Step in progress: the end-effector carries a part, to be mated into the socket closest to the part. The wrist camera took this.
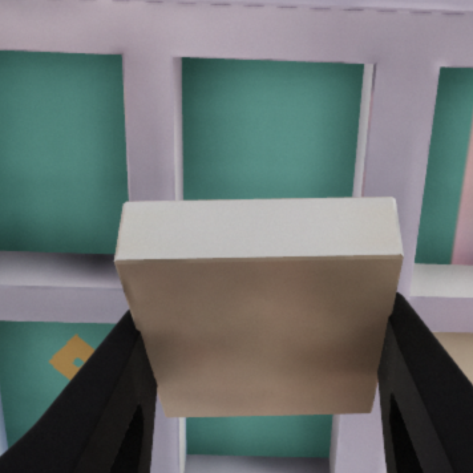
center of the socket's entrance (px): (268, 184)
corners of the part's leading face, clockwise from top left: (123, 199), (395, 194), (366, 361), (169, 365)
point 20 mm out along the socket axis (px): (267, 233)
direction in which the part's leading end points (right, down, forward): [-0.02, -0.74, 0.67]
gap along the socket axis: 41 mm
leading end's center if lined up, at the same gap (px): (265, 299)
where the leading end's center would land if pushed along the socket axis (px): (267, 180)
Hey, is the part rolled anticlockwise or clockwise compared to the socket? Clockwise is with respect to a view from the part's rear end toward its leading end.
anticlockwise
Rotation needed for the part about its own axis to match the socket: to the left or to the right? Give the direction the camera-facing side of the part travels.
right
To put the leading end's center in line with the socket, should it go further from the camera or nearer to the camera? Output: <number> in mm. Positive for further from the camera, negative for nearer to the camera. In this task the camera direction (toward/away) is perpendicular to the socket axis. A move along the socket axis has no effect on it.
1
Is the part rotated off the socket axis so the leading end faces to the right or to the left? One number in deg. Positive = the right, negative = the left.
-1
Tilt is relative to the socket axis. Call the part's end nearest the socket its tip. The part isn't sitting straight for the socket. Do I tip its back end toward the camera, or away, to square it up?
Toward
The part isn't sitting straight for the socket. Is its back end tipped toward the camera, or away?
Away
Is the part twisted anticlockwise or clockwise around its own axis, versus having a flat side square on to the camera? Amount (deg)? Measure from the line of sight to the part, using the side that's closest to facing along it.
anticlockwise, 2 degrees
